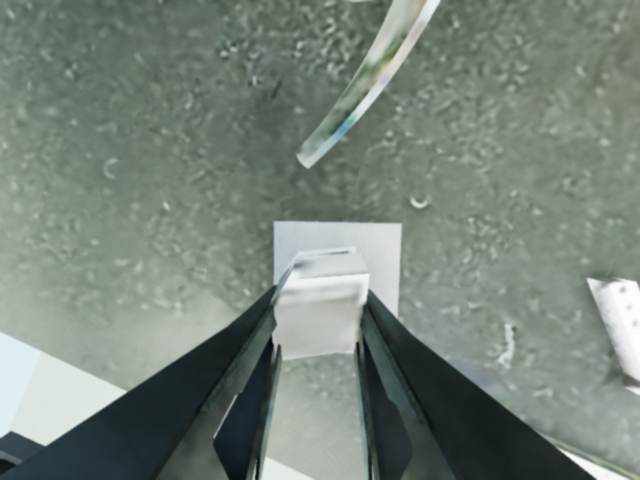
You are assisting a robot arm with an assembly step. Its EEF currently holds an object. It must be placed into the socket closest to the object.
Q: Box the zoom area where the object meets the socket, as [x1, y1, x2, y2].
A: [240, 210, 410, 380]
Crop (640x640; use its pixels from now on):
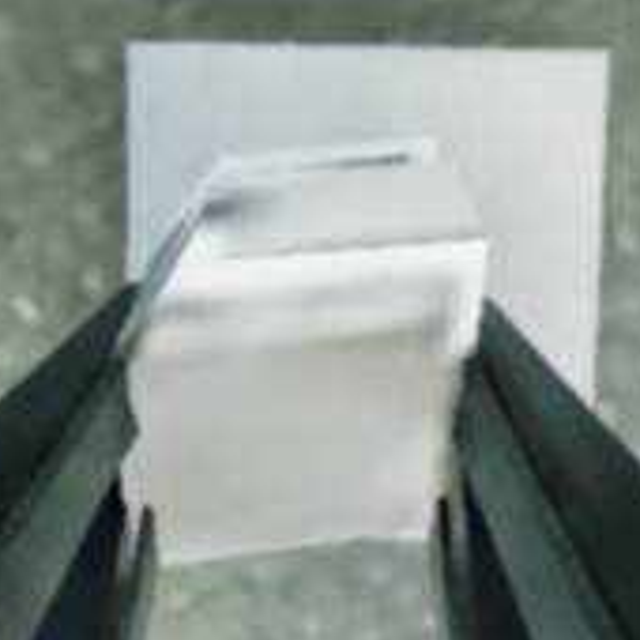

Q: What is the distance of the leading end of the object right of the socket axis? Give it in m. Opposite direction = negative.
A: +0.0003

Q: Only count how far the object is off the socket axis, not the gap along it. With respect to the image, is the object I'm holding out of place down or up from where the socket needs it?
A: up

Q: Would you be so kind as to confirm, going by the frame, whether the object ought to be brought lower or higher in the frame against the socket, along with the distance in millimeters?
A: Lower, 5.6 mm

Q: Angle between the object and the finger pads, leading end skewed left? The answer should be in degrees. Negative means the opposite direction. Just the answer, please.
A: 0

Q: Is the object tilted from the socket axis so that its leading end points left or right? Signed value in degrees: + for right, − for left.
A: +1

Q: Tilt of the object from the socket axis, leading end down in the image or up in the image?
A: up
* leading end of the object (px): x=296, y=322
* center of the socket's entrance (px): x=297, y=292
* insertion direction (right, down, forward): [0.01, -0.08, 1.00]
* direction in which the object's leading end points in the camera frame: [0.02, -0.29, 0.96]
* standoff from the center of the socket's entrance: 0.0320 m
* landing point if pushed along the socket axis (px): x=299, y=255
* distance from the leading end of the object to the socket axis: 0.0057 m
